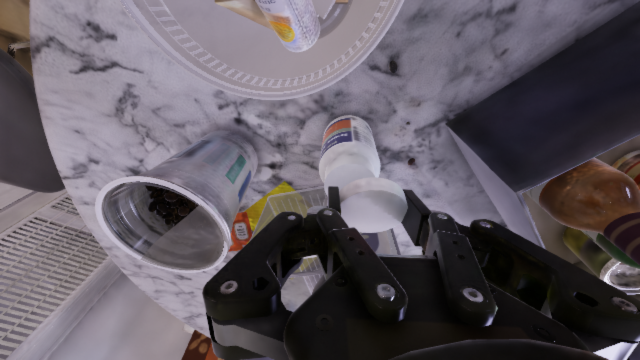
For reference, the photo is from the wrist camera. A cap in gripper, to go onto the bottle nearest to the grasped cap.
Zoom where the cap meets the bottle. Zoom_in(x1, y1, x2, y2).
zoom_in(280, 110, 420, 250)
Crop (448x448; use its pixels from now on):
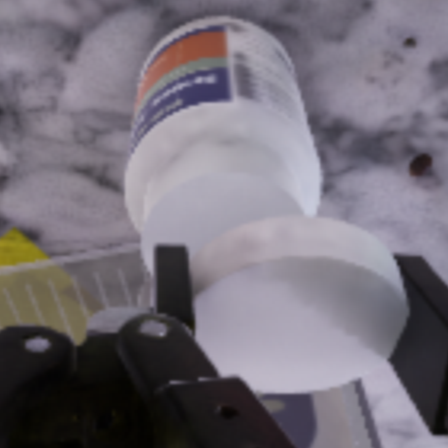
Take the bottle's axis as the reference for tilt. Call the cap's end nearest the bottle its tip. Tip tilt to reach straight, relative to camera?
11.6° away from the camera.
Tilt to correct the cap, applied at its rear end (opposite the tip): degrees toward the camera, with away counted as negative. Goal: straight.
11.6°
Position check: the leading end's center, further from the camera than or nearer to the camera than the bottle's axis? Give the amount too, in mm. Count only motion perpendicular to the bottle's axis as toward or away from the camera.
nearer, 0.7 mm
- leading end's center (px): [286, 292]
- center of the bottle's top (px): [225, 245]
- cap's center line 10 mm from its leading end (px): [291, 329]
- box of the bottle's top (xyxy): [140, 172, 311, 311]
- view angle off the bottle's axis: 35.2°
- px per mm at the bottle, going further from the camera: 3.4
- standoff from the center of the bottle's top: 20.5 mm
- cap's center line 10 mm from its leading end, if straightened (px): [291, 322]
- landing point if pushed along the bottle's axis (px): [278, 238]
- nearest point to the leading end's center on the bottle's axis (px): [228, 300]
